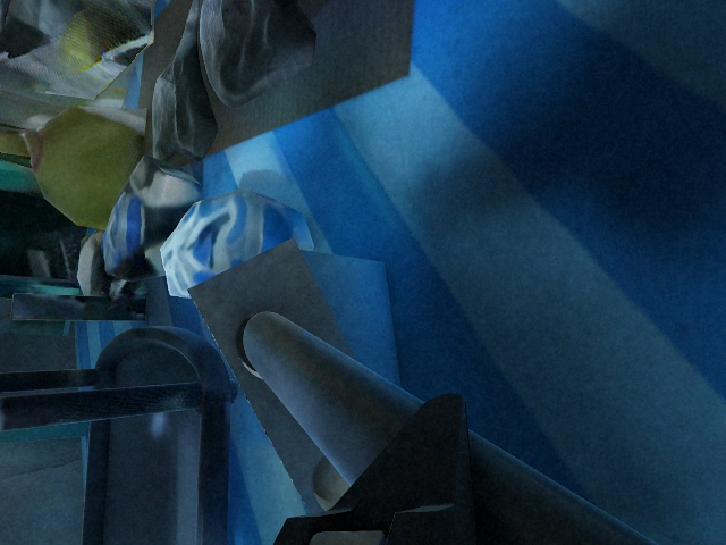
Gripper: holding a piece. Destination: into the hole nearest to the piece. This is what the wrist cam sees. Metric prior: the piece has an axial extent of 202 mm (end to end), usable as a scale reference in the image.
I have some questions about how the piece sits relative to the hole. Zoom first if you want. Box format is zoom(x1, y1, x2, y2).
zoom(160, 250, 380, 470)
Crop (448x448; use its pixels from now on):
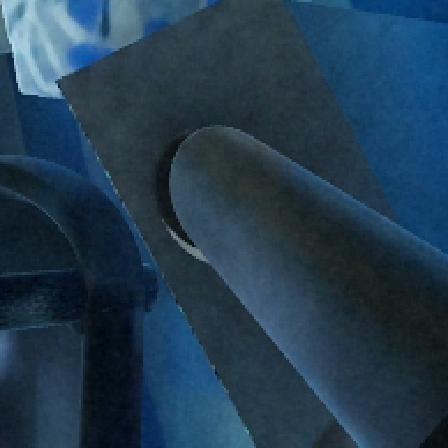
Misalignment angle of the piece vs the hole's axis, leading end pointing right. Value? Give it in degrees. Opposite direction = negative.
-7
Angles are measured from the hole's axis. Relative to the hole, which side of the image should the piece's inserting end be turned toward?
Right
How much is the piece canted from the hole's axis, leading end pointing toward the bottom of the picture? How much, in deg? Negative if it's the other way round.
-7
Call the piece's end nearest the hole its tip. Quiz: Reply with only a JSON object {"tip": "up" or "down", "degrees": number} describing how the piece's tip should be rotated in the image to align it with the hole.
{"tip": "down", "degrees": 7}
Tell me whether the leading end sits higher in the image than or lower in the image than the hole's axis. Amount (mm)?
2 mm higher
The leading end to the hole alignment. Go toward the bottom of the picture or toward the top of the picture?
down
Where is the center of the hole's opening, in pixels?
(215, 197)
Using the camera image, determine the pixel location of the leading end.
(231, 196)
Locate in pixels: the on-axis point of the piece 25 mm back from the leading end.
(263, 224)
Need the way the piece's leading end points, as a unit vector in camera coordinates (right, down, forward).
[-0.42, -0.07, 0.90]
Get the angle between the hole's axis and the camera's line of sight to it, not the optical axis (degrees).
9
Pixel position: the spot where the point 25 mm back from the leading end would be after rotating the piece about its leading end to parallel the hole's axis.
(248, 210)
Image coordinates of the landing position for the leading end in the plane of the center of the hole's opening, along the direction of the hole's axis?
(222, 189)
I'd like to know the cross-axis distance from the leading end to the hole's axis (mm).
2
